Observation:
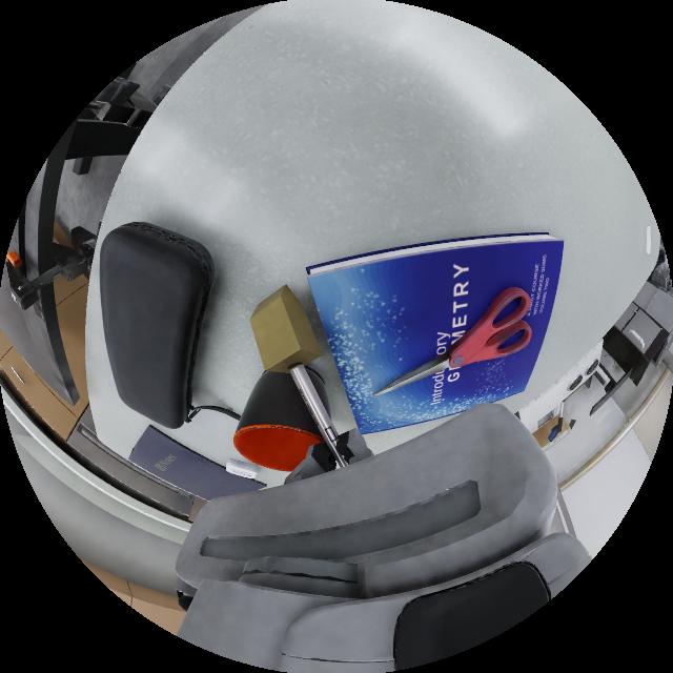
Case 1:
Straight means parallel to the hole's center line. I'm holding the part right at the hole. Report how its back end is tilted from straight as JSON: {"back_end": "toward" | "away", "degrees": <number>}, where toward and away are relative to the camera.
{"back_end": "away", "degrees": 9.6}

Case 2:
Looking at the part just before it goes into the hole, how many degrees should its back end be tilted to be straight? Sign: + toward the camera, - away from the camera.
+9.6°

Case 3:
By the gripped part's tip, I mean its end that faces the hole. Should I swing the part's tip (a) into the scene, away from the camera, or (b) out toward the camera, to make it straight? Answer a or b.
a

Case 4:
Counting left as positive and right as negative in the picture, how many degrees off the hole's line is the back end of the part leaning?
-4.6°

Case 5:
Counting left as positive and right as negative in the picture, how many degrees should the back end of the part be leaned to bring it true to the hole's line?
4.6°

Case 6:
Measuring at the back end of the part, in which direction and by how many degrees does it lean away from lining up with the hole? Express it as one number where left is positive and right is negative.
-4.6°
